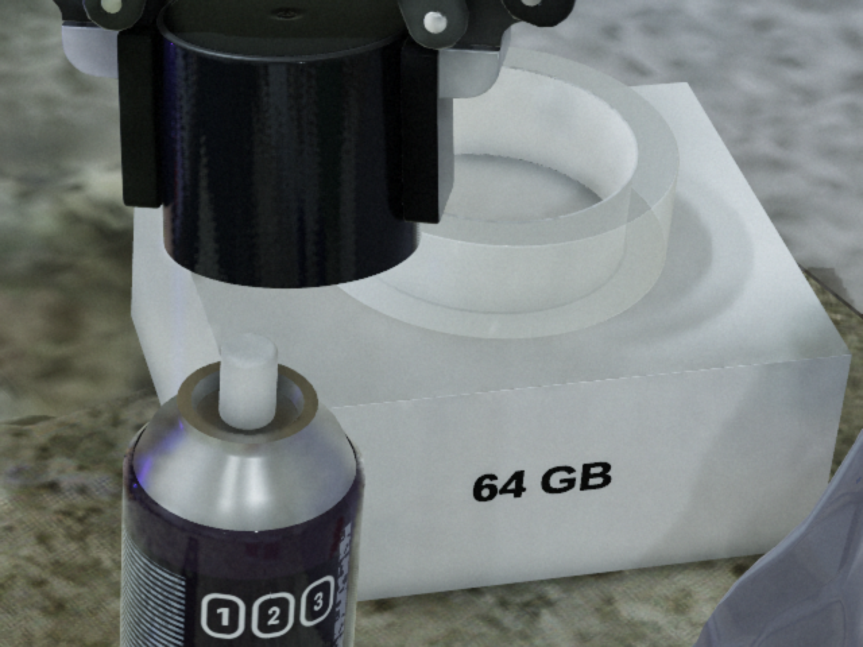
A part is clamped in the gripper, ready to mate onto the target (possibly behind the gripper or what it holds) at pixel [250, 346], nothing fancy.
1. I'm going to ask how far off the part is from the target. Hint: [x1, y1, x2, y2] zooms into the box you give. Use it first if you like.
[20, 0, 480, 460]
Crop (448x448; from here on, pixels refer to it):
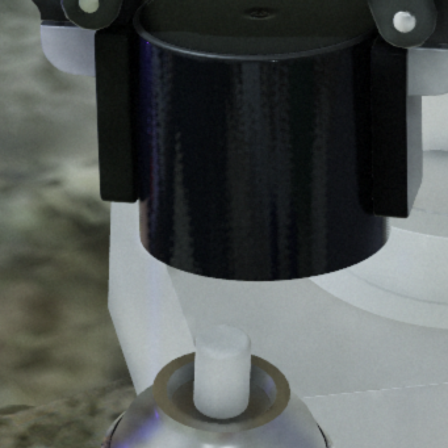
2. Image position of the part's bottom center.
[265, 231]
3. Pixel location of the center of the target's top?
[224, 338]
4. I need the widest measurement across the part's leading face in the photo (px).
251
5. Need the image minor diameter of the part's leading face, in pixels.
97
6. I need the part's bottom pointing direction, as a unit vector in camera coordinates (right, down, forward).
[0.01, 0.91, 0.41]
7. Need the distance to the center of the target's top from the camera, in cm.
70.9 cm
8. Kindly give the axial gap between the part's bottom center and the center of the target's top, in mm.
33.1
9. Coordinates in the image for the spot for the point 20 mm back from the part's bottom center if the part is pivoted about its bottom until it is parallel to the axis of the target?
[270, 150]
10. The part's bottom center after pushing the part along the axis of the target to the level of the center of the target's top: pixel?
[257, 359]
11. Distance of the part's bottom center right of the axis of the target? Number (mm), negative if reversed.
7.3
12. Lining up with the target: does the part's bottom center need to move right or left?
Left
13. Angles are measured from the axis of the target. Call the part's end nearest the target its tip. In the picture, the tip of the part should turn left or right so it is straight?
left
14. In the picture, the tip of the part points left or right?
right
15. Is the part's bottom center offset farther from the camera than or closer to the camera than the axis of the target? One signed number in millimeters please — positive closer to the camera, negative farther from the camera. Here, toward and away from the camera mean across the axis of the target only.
7.1
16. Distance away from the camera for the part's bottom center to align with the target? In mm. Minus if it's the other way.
7.1
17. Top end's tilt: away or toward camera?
away
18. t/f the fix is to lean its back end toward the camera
true
